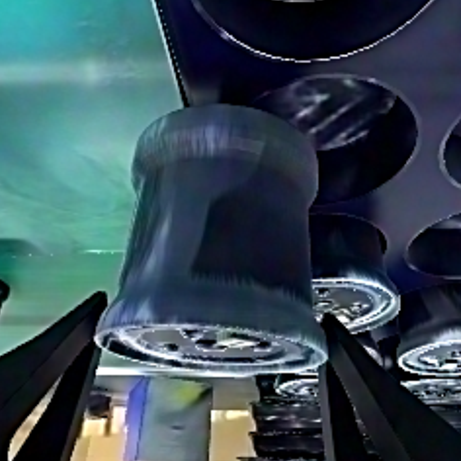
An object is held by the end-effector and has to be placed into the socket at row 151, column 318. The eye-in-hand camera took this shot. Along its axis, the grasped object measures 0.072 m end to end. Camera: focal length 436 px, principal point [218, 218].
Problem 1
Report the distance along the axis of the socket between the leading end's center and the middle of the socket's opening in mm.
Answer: 8.3 mm
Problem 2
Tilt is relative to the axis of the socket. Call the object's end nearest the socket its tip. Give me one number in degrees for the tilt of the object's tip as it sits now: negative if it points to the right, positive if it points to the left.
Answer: -2°
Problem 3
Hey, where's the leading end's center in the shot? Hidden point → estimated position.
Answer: [225, 165]
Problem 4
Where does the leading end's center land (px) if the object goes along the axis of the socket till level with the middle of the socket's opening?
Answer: [226, 150]
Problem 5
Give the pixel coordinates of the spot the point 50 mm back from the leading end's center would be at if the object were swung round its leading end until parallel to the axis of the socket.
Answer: [218, 280]
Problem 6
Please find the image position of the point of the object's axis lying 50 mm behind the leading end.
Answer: [215, 287]
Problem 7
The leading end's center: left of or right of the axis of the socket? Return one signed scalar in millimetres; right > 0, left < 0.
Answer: -36.4
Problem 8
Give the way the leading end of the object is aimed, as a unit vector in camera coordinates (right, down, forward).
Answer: [0.07, -0.88, 0.47]
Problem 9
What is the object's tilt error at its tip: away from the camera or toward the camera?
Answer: The tip is off by 6° toward the camera.
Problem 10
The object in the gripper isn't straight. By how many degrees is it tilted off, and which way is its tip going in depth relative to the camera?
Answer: 6°, tip toward the camera
